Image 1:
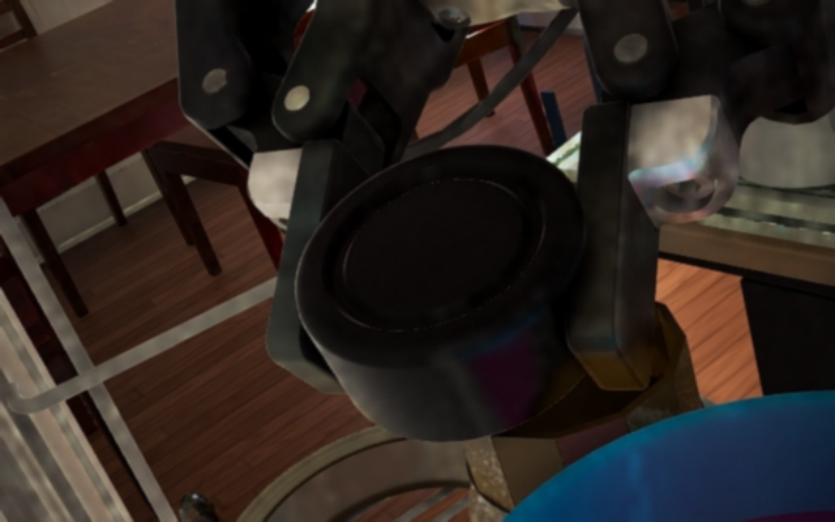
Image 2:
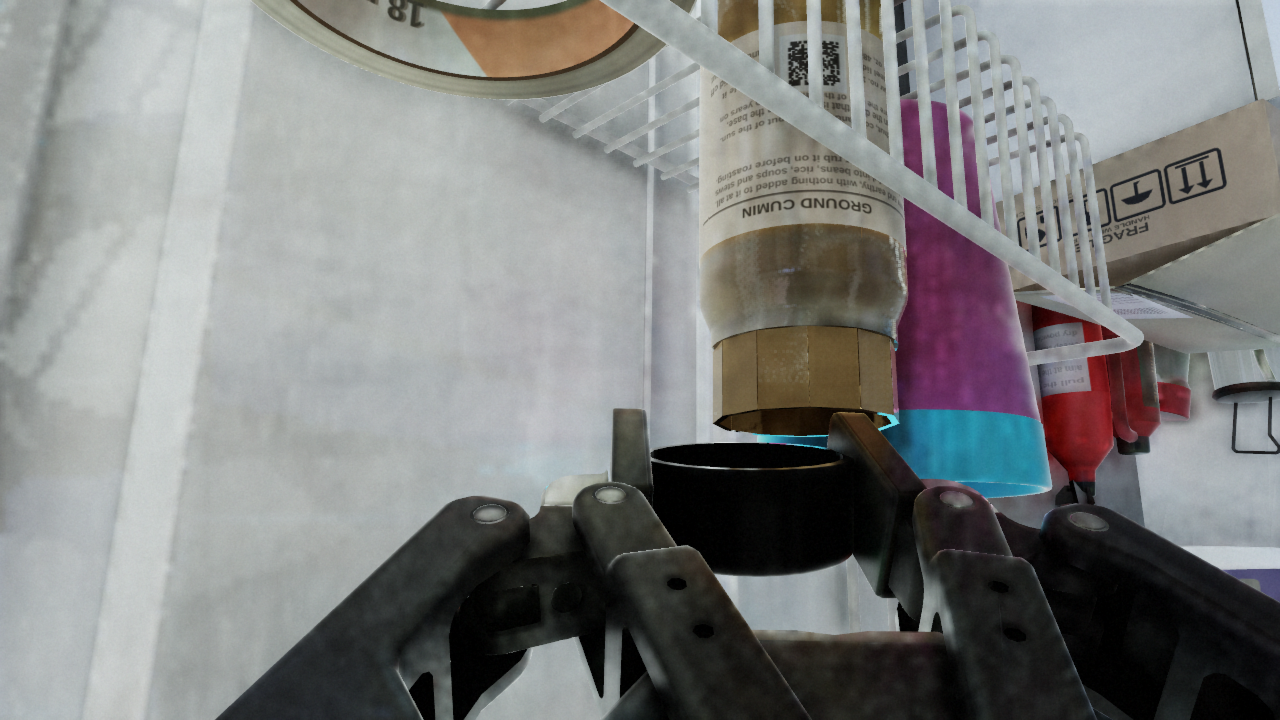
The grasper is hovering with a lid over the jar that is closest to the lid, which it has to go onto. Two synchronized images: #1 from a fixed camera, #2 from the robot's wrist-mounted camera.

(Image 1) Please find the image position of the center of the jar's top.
(560, 356)
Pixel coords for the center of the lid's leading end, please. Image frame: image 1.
(472, 325)
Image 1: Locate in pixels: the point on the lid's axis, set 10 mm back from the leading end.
(452, 283)
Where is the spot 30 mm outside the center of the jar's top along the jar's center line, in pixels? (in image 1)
(509, 186)
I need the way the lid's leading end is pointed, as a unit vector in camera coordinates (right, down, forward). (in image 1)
[0.33, 0.68, 0.66]
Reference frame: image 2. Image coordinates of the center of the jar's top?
(805, 424)
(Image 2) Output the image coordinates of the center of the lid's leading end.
(744, 454)
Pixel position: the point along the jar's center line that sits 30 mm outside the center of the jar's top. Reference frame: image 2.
(808, 573)
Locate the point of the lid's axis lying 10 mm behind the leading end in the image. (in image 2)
(744, 502)
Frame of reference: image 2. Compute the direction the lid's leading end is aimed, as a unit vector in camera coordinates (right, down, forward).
[-0.01, -1.00, -0.01]
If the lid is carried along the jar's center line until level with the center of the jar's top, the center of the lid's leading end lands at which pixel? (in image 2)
(744, 422)
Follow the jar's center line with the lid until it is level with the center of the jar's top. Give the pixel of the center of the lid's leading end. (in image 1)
(483, 359)
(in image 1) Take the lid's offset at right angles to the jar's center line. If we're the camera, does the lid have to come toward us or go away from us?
toward us
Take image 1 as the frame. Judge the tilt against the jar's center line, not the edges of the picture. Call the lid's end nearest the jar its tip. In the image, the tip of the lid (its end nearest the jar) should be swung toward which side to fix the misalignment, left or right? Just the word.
left
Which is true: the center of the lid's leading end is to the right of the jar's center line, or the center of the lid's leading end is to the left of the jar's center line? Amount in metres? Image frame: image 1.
0.012 m left
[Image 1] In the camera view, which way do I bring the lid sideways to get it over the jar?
To the right
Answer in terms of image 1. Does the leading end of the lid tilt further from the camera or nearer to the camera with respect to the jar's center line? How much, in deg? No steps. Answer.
14° further
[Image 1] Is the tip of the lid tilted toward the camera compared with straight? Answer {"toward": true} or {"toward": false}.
{"toward": false}
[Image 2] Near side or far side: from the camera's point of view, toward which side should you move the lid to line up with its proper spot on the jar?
Far side
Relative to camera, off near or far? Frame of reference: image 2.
Near
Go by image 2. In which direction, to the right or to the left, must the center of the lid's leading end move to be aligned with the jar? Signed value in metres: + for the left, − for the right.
-0.012
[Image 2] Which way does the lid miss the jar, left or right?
left
